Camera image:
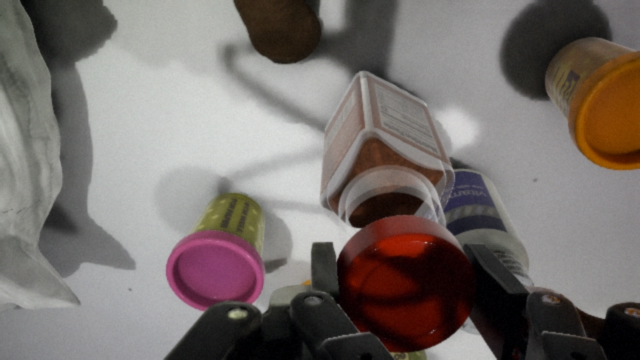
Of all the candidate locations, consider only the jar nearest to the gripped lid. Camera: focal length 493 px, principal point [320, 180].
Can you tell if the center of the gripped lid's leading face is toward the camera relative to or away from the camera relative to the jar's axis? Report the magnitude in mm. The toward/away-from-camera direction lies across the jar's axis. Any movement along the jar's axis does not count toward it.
7.0 mm away
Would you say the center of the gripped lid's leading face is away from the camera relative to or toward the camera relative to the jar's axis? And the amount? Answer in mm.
7.0 mm away
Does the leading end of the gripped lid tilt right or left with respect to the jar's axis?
Left
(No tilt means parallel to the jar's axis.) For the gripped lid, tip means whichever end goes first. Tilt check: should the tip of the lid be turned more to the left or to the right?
right
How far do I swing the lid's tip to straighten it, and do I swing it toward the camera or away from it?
7.5°, toward the camera
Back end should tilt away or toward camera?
away
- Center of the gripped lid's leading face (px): [399, 274]
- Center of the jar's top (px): [392, 232]
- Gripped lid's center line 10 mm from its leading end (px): [405, 291]
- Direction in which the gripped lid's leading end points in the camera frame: [-0.04, -0.36, 0.93]
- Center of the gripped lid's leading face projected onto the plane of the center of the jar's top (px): [395, 247]
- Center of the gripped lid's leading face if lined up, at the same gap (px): [395, 258]
